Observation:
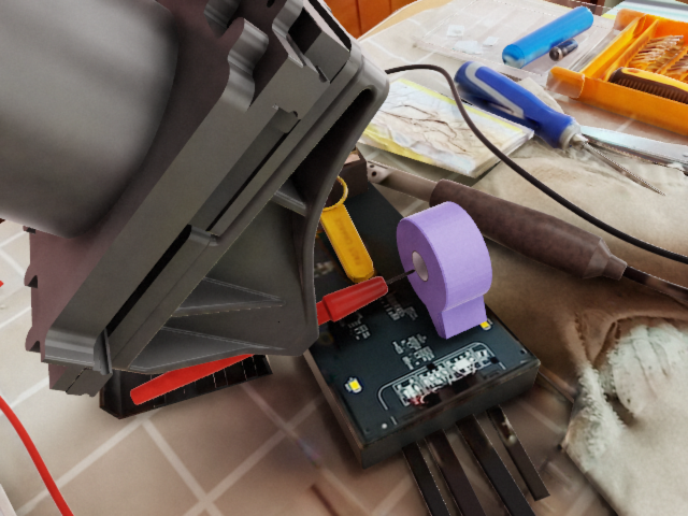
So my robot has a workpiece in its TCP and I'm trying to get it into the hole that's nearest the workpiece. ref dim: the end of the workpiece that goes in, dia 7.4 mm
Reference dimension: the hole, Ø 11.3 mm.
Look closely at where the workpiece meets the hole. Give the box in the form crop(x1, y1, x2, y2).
crop(350, 230, 460, 340)
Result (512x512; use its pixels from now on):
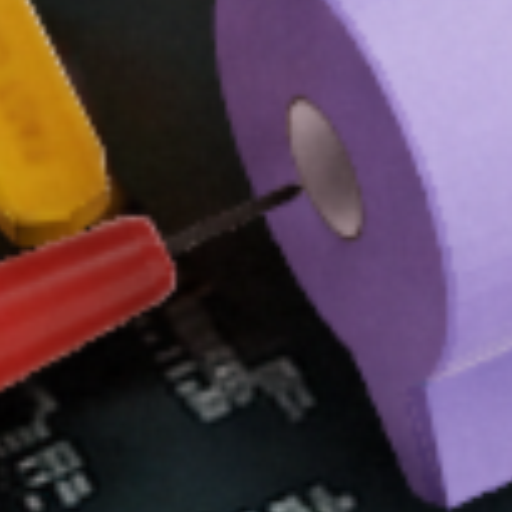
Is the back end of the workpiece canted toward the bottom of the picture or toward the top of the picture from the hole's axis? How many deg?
down, 2°
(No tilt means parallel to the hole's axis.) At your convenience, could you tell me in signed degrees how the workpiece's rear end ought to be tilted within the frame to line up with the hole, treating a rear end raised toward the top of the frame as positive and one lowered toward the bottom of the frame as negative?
+2°
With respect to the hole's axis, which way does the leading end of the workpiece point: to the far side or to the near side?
near side
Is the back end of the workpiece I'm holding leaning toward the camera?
No.
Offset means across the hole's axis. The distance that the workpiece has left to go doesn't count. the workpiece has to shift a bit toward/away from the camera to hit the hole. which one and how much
toward, 1.8 mm
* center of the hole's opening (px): (324, 168)
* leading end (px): (309, 183)
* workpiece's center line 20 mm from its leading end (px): (81, 286)
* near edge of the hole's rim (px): (347, 159)
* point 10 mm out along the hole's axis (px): (212, 214)
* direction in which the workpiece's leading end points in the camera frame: [0.91, -0.41, 0.08]
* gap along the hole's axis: 1.0 mm
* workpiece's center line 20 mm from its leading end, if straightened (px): (84, 275)
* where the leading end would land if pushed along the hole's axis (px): (320, 178)
